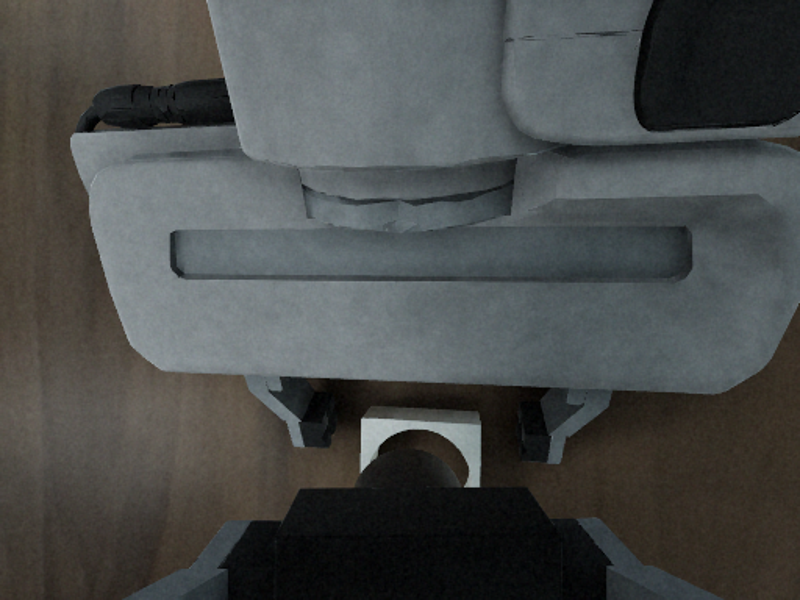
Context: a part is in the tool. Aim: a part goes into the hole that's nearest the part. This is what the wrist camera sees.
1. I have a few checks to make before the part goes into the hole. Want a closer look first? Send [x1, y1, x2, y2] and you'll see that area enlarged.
[230, 280, 550, 600]
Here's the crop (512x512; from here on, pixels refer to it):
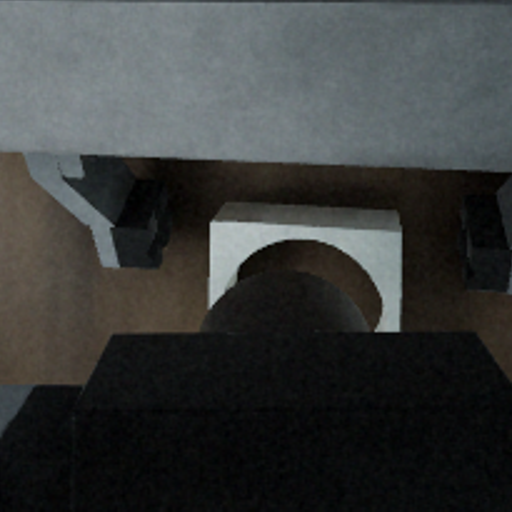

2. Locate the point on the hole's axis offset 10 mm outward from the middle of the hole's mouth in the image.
(298, 341)

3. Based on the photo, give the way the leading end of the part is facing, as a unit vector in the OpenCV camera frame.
[-0.01, 0.00, 1.00]

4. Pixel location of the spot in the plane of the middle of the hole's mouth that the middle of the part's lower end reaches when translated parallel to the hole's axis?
(298, 297)

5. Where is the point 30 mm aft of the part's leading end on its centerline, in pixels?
(289, 455)

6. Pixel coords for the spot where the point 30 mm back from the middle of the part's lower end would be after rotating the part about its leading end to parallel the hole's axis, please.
(261, 454)

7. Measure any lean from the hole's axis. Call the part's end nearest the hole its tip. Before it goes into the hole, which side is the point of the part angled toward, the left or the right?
It's angled toward the left.

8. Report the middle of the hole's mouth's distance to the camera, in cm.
17.5 cm

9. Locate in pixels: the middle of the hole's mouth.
(302, 322)

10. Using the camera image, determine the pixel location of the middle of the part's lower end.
(284, 358)

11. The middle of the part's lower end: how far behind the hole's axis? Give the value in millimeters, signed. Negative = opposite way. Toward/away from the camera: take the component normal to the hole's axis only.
-5.7

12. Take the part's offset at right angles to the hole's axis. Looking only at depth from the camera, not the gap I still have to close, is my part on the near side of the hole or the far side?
It's on the near side.

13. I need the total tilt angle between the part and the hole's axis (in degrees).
8°
